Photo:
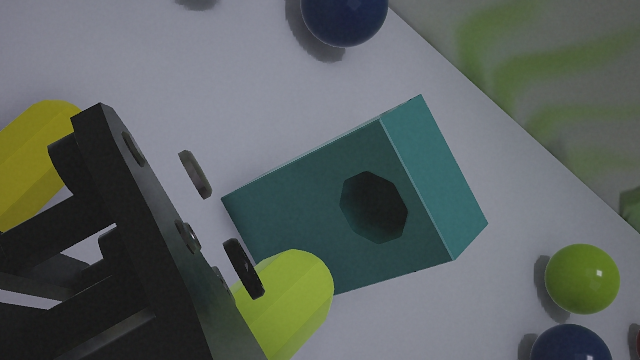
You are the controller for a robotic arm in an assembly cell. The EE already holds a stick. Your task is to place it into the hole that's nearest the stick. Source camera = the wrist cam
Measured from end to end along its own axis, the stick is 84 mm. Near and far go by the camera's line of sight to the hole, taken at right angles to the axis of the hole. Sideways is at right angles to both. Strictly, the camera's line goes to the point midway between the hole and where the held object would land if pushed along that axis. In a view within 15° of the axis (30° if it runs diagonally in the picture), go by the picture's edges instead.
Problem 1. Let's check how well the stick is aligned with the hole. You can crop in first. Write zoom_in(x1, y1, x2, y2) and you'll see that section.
zoom_in(220, 120, 460, 360)
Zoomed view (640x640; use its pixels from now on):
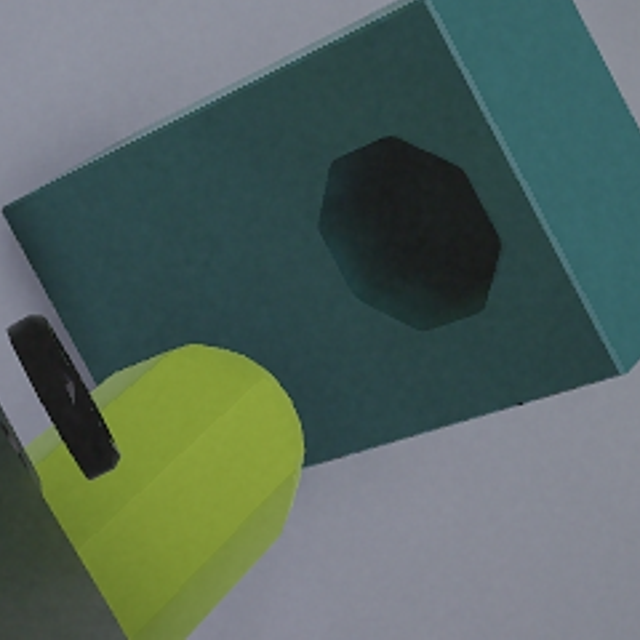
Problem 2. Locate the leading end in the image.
(234, 417)
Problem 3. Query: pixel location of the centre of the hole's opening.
(406, 235)
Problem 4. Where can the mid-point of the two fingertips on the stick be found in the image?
(1, 636)
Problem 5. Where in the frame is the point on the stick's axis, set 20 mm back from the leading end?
(111, 534)
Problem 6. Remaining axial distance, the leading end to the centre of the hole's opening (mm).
28 mm
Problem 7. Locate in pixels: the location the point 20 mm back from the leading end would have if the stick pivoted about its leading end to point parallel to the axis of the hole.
(95, 531)
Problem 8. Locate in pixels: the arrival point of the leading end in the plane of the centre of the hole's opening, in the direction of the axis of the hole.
(392, 288)
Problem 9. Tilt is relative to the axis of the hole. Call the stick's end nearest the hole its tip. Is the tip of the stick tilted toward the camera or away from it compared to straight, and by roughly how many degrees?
Away from the camera, 3°
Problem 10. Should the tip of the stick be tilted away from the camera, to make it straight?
No
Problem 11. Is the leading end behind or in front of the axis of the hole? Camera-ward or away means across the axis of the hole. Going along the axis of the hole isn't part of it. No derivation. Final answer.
Behind
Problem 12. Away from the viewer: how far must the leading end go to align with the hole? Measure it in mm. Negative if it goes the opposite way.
-6
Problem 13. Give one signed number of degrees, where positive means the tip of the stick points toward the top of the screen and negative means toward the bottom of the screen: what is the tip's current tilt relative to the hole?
3
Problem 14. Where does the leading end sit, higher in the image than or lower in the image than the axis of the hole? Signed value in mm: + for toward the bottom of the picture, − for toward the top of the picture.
3
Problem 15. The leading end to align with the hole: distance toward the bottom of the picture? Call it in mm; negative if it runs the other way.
-3
